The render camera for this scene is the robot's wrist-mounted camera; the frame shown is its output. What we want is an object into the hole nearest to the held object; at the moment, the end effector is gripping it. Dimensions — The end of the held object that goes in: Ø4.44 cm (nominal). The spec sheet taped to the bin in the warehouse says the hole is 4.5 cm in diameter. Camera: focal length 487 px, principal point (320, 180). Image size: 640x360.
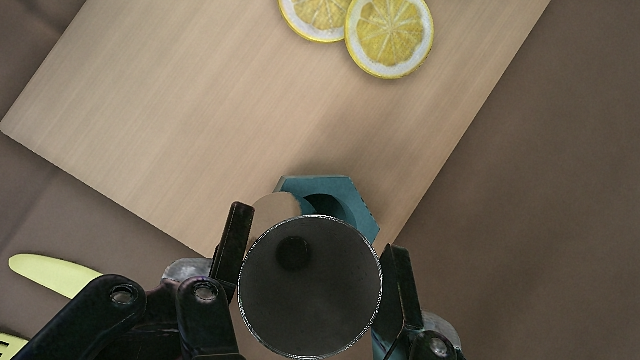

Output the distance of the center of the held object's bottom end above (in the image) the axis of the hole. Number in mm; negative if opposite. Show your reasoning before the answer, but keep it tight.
Leading end at (281, 231), hole at (319, 232)
Gap along the axis ≈ 8.8 mm
Pushed straight in, it lands at (280, 229)
Its miss has a component of 4.0 px up in the image
Scale that way ≈ 1.73 px/mm
Offset = 4.0 / 1.73 = 2.3 mm
Final answer: +2.3

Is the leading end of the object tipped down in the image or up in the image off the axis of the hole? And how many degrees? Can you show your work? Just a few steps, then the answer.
Leading end at (281, 231)
50 mm back along its center line: (290, 248)
If it were straight, that would be at (291, 249)
The difference has a component of 0.1 px up in the image
At about 2.19 px/mm, that's 0.1 / 2.19 = 0.0 mm
Its back end leans asin(0.0 / 50) = 0° that way
Final answer: 0°

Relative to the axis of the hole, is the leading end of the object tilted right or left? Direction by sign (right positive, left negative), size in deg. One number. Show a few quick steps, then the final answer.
Leading end at (281, 231)
50 mm back along its center line: (290, 248)
If it were straight, that would be at (291, 249)
The difference has a component of 0.5 px left
At about 2.2 px/mm, that's 0.5 / 2.2 = 0.2 mm
Its back end leans asin(0.2 / 50) = 0° that way
Final answer: 0

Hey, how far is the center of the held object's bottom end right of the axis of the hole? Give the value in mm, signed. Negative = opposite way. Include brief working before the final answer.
Leading end at (281, 231), hole at (319, 232)
Gap along the axis ≈ 8.8 mm
Pushed straight in, it lands at (280, 229)
Its miss has a component of 39.0 px left
Scale that way ≈ 1.73 px/mm
Offset = 39.0 / 1.73 = 22.5 mm
Final answer: -22.5
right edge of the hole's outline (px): (357, 231)
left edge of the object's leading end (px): (241, 232)
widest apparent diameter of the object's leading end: 81 px
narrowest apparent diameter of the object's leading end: 78 px
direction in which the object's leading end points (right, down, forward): [-0.16, -0.05, 0.99]
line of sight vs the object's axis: 10°
